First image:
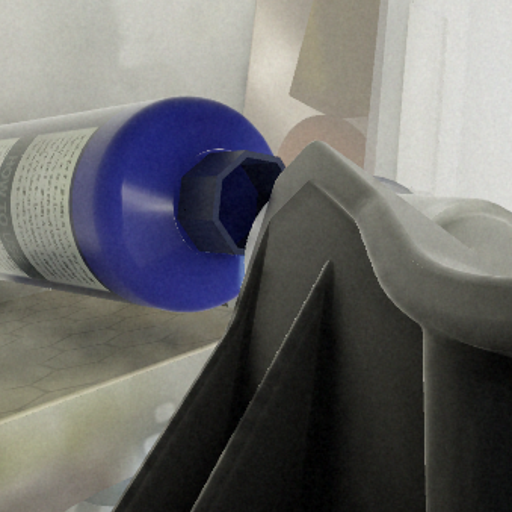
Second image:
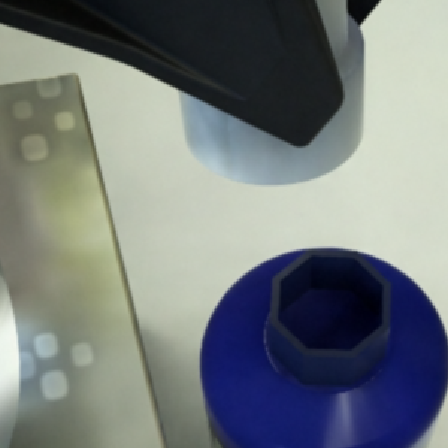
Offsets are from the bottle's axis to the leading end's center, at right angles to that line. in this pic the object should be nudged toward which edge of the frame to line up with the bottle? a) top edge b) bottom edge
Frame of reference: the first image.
a
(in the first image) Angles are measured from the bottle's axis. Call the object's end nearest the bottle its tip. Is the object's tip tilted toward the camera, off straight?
No.
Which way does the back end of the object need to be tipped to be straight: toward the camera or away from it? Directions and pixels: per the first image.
The back end needs to be tipped away from the camera.
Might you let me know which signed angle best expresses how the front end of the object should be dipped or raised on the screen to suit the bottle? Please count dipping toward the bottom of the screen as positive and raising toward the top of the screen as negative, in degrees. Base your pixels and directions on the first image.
+2.1°
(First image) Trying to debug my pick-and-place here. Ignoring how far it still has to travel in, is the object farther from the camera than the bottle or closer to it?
Closer
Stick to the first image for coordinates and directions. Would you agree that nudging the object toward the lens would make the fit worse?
Yes
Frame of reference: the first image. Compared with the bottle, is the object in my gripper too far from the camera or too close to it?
It's too close to the camera.
